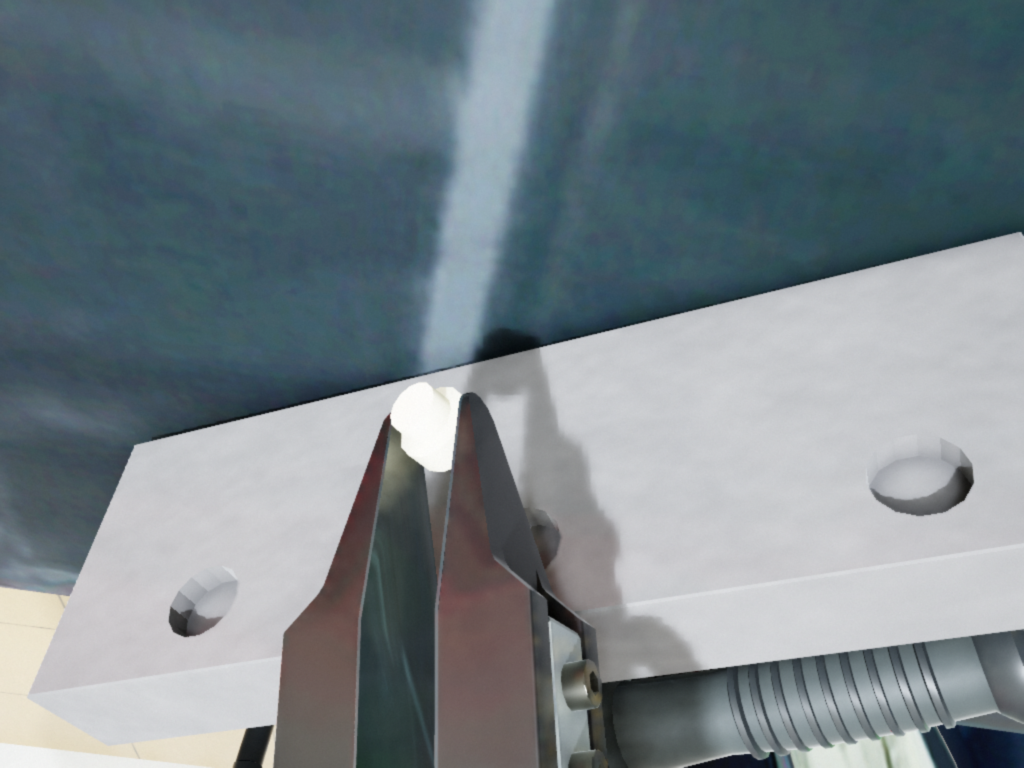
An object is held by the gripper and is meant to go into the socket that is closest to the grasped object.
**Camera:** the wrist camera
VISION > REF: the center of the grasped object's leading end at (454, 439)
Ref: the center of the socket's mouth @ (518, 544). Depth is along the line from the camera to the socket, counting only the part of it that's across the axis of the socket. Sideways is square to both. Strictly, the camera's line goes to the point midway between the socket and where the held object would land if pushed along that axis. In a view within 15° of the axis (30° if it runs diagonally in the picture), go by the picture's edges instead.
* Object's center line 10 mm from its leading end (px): (411, 405)
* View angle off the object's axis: 51°
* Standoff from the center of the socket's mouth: 35.2 mm
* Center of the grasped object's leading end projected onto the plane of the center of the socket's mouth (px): (532, 561)
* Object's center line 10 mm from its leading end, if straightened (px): (426, 396)
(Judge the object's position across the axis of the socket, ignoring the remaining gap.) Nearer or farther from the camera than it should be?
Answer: nearer
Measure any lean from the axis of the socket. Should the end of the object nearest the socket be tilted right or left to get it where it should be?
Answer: left
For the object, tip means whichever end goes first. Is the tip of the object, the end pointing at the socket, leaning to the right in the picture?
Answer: Yes
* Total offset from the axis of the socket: 4.9 mm
